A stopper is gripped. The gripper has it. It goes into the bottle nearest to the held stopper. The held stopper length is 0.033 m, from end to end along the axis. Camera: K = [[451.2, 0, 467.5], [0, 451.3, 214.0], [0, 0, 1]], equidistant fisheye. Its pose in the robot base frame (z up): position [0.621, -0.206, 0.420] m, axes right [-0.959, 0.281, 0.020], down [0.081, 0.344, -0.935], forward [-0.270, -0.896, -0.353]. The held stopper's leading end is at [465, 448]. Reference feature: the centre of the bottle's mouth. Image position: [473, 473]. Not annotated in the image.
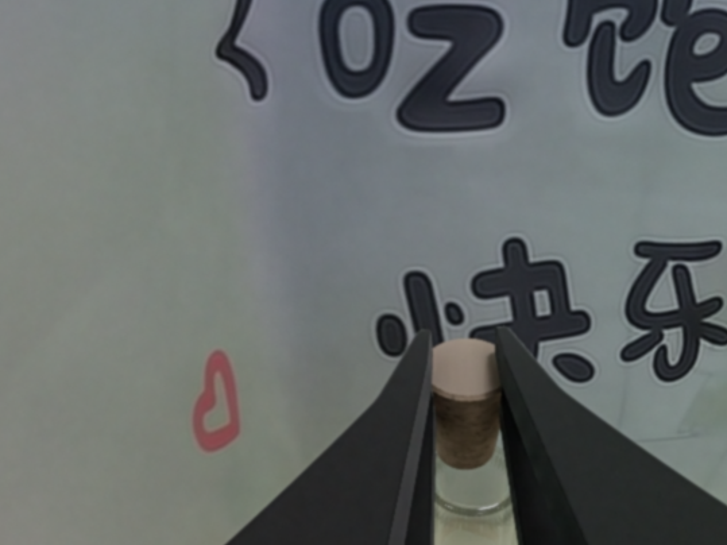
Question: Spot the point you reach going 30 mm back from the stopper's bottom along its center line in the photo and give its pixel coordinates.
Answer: [466, 375]
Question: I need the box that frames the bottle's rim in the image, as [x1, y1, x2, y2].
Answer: [434, 444, 513, 505]
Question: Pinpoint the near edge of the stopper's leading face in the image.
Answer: [464, 471]
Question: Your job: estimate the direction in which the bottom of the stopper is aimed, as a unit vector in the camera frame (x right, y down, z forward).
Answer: [-0.02, 0.92, 0.38]
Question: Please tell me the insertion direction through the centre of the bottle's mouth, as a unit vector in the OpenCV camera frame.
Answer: [-0.02, 0.94, 0.35]
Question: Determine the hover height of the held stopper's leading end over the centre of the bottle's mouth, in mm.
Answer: 2.0 mm
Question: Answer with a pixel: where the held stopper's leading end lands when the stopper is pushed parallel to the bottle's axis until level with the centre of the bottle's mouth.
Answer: [465, 452]
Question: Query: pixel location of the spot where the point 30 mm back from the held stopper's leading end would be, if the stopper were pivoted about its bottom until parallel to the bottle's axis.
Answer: [467, 372]
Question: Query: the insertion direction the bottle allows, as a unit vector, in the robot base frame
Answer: [0.00, 0.00, -1.00]
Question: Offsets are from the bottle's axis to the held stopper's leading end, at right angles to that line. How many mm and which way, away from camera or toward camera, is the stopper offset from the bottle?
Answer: 7.7 mm away from the camera.
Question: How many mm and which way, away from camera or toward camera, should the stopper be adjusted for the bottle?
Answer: 7.7 mm toward the camera.
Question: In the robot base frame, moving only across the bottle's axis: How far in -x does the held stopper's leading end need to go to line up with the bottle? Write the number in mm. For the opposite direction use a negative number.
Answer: 0.1
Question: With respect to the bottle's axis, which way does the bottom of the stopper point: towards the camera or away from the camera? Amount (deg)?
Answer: Away, 2°
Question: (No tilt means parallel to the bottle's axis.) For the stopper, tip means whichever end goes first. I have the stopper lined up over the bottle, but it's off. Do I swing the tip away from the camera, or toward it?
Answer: Toward the camera.
